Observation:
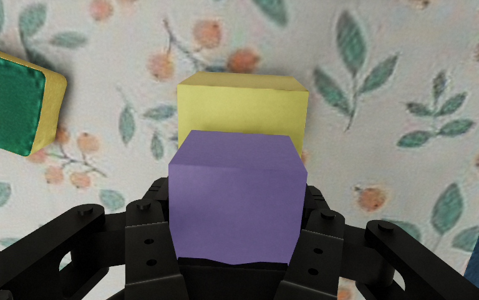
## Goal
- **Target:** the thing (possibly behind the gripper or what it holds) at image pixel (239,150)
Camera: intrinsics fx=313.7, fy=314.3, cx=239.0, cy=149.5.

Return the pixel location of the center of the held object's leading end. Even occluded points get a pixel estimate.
(237, 178)
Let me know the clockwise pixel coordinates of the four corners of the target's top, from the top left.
(176, 83), (309, 90), (295, 208), (178, 201)
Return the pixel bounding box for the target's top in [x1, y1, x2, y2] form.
[176, 83, 309, 208]
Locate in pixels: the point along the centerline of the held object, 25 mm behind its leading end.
(236, 199)
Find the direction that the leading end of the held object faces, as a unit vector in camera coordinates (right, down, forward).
[0.02, -0.31, 0.95]
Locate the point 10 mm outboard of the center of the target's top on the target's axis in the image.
(238, 156)
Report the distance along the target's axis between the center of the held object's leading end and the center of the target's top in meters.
0.014 m
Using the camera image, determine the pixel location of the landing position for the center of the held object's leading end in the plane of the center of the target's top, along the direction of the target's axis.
(238, 167)
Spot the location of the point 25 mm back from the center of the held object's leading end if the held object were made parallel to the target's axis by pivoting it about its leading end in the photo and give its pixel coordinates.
(235, 200)
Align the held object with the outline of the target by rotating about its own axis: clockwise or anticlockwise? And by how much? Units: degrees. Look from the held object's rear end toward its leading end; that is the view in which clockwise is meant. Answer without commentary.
Anticlockwise, 0.5°
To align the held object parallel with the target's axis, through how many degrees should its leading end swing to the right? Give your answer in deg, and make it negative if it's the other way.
+0.8
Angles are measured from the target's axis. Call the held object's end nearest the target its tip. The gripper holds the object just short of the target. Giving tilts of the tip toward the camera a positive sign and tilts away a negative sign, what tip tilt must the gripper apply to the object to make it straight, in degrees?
+1.8°
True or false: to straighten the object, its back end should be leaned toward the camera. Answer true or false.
false
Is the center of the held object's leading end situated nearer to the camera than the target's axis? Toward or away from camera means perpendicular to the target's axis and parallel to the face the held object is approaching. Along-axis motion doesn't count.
No
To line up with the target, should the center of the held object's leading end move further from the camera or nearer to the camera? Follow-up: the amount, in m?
Nearer, 0.011 m
